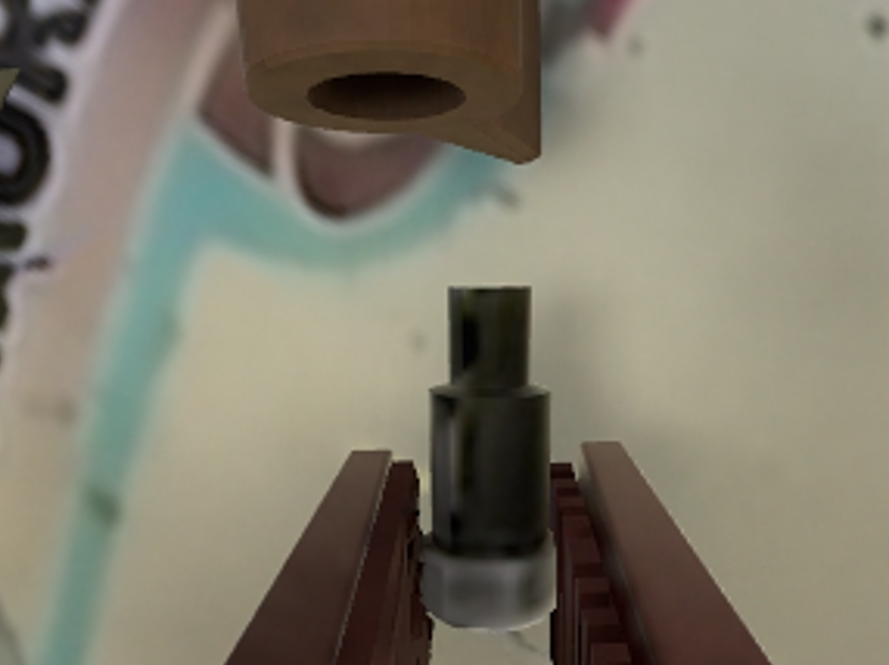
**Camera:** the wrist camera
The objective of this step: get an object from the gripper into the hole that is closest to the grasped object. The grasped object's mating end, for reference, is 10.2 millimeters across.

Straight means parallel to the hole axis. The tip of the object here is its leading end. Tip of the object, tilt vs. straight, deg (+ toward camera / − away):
6°
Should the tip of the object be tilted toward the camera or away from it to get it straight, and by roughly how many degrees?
Away from the camera, 6°
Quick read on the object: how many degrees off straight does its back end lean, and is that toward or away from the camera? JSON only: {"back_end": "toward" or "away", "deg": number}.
{"back_end": "away", "deg": 6}
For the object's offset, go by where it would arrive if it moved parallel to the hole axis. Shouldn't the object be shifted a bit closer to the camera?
No
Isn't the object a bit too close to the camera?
Yes
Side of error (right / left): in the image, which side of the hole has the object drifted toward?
Right
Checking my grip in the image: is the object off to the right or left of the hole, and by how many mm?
Right, 8 mm
